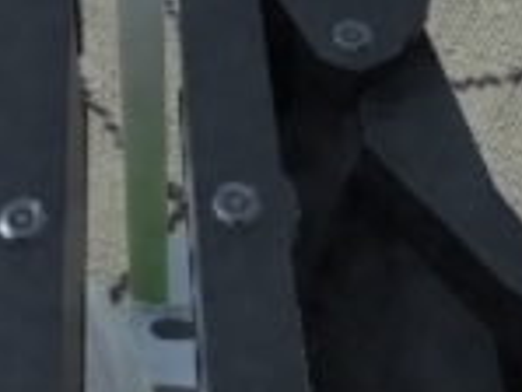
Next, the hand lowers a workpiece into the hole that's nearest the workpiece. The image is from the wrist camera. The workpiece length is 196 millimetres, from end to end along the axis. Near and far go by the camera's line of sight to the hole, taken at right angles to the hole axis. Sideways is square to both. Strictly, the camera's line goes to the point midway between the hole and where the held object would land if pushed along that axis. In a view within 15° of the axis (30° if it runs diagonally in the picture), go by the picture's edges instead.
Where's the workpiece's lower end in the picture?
(148, 300)

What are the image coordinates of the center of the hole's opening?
(174, 329)

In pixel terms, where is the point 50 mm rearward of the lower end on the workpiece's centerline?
(142, 166)

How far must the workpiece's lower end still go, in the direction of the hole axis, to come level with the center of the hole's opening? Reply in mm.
2.7 mm

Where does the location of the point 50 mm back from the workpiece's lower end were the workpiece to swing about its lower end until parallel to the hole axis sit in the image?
(91, 174)

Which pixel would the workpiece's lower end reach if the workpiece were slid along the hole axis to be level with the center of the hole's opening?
(151, 306)

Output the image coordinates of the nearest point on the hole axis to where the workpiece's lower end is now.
(171, 323)

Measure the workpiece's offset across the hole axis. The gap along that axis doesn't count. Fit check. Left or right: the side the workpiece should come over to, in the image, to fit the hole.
Right

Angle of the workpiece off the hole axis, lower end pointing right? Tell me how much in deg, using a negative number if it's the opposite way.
-11

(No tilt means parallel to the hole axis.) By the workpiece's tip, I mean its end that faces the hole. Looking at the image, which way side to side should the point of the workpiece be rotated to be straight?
Right

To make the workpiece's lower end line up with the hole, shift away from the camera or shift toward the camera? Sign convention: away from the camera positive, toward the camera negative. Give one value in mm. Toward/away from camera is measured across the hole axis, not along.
-7.2

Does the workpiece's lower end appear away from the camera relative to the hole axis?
Yes
